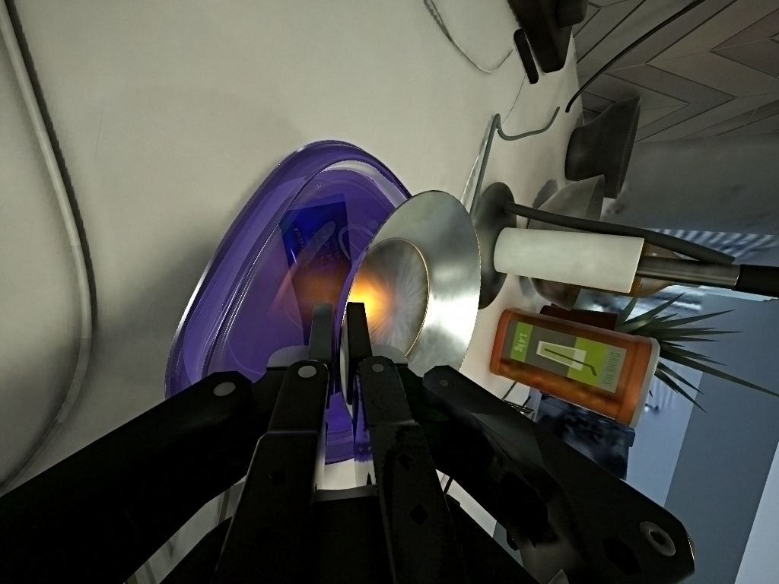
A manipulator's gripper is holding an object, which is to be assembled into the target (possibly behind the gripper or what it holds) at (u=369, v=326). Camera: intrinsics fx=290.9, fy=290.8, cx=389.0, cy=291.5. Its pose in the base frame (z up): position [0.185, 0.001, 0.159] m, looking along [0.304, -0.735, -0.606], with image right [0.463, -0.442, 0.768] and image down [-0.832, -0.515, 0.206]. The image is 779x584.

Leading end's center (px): x=390, y=307
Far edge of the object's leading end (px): x=424, y=321
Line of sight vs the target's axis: 51°
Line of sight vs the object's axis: 54°
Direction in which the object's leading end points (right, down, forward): [-0.78, -0.18, 0.60]
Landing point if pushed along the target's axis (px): x=387, y=306

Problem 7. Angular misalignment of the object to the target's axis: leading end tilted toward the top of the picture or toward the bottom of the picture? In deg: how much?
Down, 1°

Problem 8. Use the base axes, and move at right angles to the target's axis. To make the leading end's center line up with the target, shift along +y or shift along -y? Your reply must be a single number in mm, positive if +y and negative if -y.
6

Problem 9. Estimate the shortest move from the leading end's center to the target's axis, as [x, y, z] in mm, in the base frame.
[-16.7, 5.9, 0.0]

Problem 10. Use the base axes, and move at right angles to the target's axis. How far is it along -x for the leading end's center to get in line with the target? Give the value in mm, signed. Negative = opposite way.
17

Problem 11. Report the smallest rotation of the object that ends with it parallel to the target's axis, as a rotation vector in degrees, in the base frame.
[0, -1, 0]

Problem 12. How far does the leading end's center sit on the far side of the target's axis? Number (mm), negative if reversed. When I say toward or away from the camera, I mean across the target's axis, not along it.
10

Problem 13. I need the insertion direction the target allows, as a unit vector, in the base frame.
[0.00, 0.00, -1.00]
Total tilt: 1°
